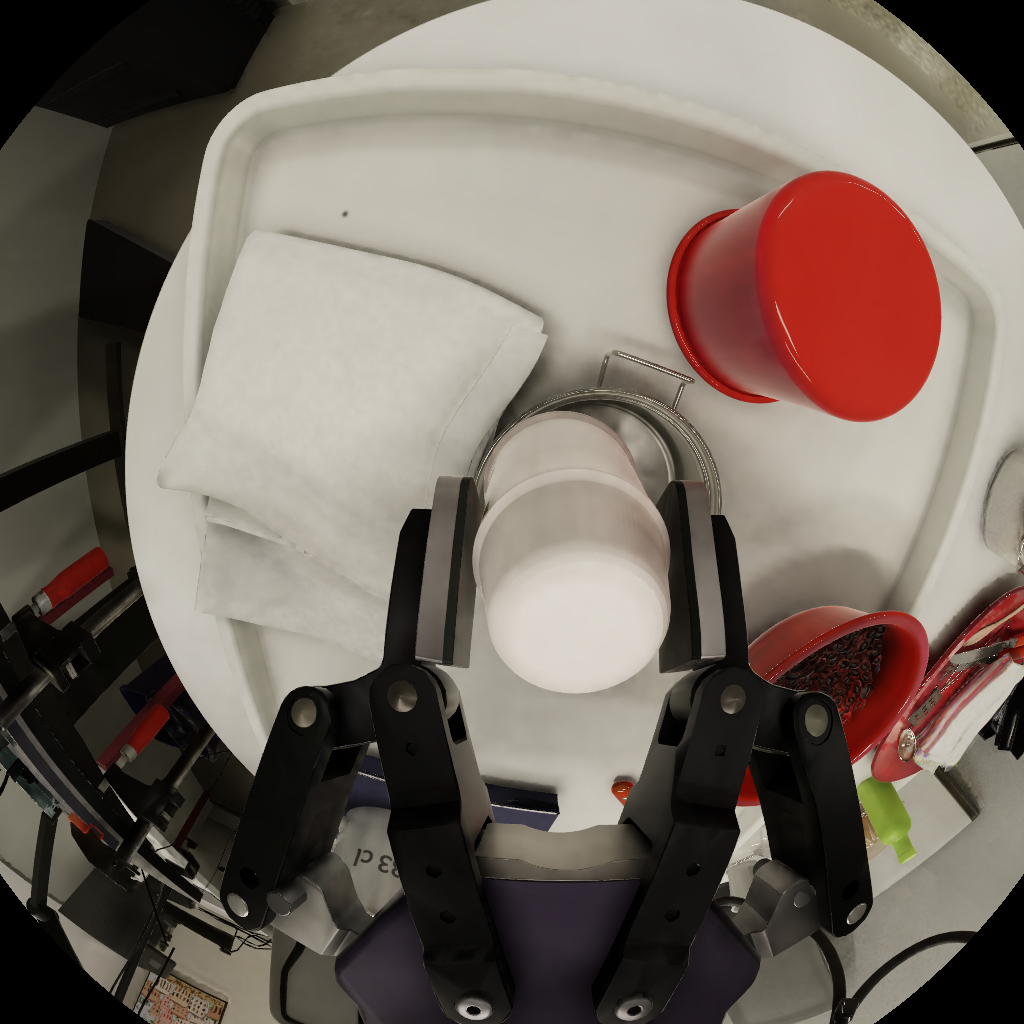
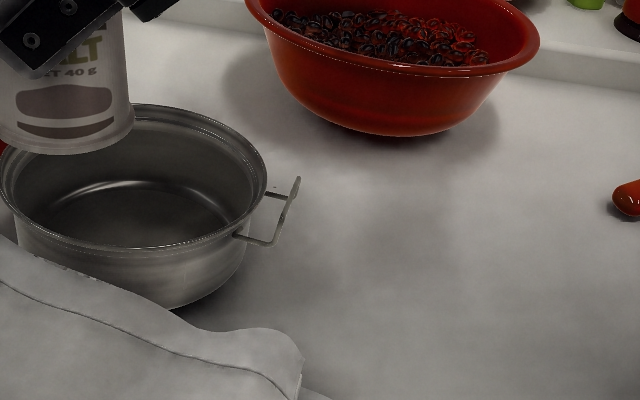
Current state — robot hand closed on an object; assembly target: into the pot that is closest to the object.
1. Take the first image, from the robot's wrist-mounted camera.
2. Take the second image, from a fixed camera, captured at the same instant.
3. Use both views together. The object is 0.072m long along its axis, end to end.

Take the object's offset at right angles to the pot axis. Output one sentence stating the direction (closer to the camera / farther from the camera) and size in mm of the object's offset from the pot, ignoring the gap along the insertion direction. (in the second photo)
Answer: The object is 13.4 mm closer to the camera.

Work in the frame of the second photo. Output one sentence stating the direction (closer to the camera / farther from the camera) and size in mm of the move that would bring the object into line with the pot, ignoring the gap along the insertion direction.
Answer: Move it 13.4 mm farther from the camera.

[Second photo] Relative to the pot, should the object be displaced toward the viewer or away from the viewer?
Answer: Away from the viewer

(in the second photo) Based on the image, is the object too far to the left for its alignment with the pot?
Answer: Yes
